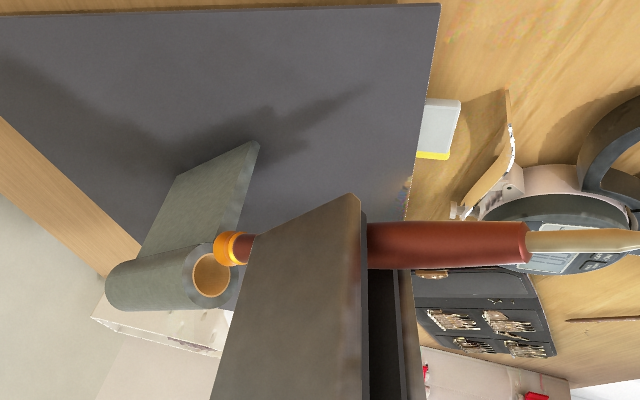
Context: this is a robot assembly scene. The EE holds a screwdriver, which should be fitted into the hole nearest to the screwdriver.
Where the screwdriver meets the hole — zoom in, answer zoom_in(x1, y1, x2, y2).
zoom_in(140, 170, 310, 340)
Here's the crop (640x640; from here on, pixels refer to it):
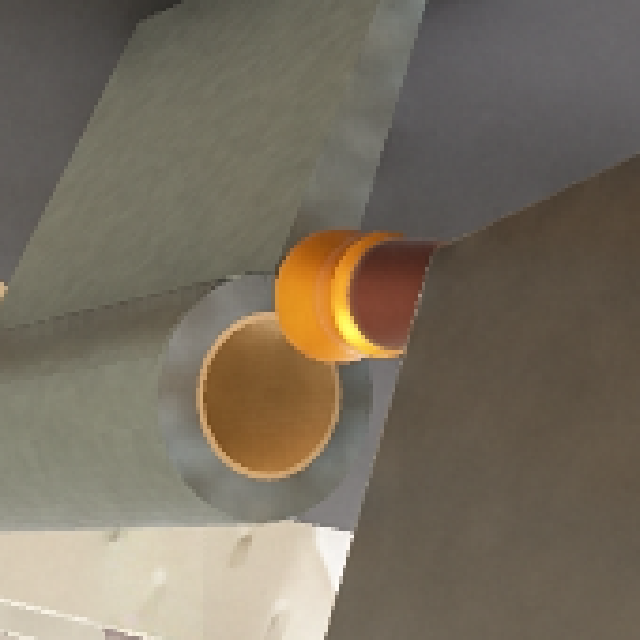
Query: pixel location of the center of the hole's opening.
(271, 394)
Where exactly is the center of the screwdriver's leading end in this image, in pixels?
(331, 295)
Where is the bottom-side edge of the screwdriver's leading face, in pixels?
(336, 361)
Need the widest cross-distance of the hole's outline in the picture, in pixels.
154 px
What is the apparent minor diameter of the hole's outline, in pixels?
131 px
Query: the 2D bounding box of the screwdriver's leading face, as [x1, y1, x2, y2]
[270, 229, 387, 361]
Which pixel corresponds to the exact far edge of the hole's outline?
(334, 382)
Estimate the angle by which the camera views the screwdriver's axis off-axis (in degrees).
31 degrees
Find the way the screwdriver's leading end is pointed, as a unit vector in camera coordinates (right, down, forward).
[-0.70, 0.10, 0.70]
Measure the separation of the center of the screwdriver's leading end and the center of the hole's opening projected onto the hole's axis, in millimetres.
6.4 mm
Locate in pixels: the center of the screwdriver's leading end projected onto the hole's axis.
(314, 389)
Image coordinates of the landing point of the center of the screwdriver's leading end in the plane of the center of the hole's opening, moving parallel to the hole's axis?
(288, 304)
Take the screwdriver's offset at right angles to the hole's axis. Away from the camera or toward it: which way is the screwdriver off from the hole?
away
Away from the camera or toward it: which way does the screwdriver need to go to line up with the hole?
toward
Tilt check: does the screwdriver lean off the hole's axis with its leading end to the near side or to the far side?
Far side
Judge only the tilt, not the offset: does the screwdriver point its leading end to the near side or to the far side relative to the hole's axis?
Far side
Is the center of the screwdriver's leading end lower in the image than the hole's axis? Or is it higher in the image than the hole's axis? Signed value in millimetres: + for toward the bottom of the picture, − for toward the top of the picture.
-7.8
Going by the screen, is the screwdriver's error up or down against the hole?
The error is up on the screen.
